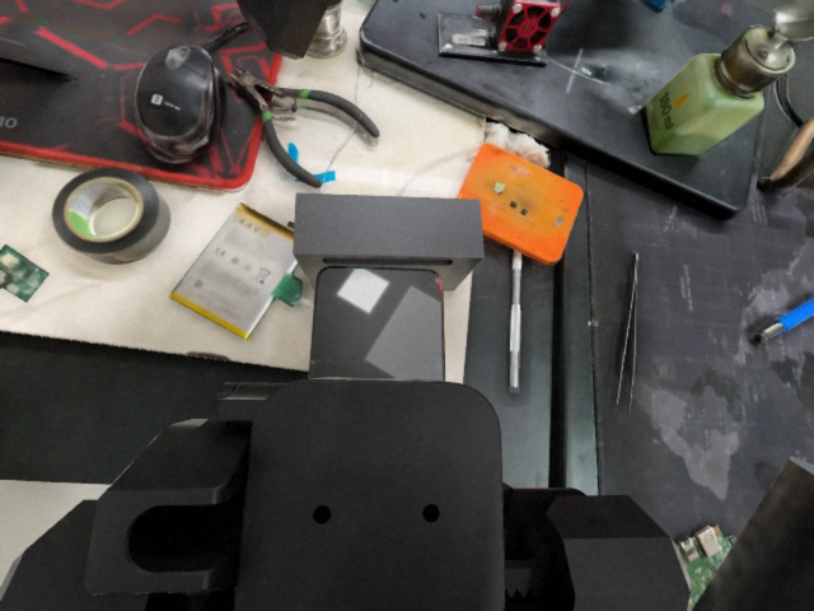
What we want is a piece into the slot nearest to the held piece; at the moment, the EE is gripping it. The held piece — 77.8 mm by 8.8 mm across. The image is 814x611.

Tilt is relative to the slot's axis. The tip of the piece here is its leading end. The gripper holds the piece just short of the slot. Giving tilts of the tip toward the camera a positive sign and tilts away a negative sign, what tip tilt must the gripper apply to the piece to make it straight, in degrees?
+2.2°
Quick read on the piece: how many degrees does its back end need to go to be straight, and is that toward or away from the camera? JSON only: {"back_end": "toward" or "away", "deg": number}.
{"back_end": "away", "deg": 2.2}
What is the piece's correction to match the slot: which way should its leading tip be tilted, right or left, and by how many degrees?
Left, 1.6 degrees
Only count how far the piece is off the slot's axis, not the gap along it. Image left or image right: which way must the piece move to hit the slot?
Image right
